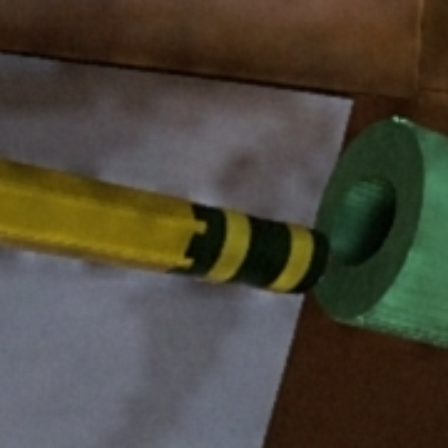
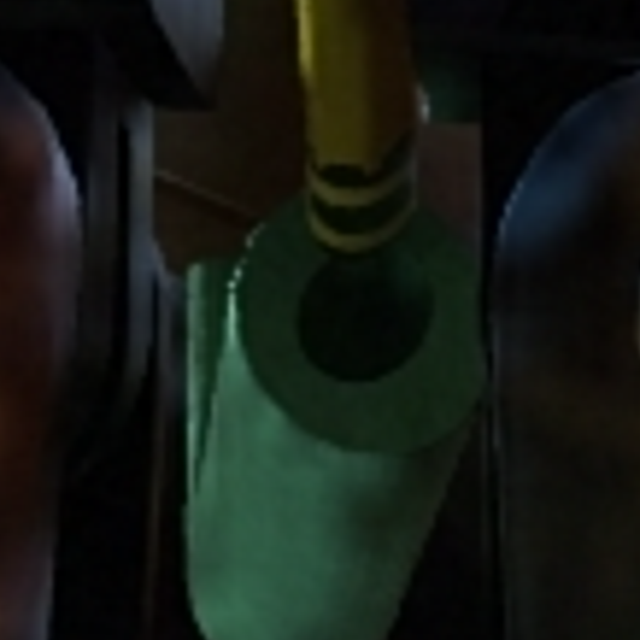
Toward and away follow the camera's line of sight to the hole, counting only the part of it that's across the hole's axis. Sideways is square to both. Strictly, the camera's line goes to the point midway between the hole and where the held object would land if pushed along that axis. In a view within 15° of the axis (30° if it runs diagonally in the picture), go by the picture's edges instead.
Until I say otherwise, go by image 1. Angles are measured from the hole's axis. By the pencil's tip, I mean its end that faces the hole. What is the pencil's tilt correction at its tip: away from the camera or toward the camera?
The tip needs 7° toward the camera.
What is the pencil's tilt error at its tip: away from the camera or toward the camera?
The tip is off by 7° away from the camera.
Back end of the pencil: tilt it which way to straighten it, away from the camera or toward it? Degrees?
Away from the camera, 7°
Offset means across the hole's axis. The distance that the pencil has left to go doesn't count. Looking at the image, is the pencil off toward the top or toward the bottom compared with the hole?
It's off toward the bottom of the image.
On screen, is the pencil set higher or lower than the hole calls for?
lower
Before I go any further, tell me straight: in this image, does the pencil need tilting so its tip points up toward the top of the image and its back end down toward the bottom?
No
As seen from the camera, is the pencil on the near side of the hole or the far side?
far
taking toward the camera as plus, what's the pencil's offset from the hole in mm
-3 mm
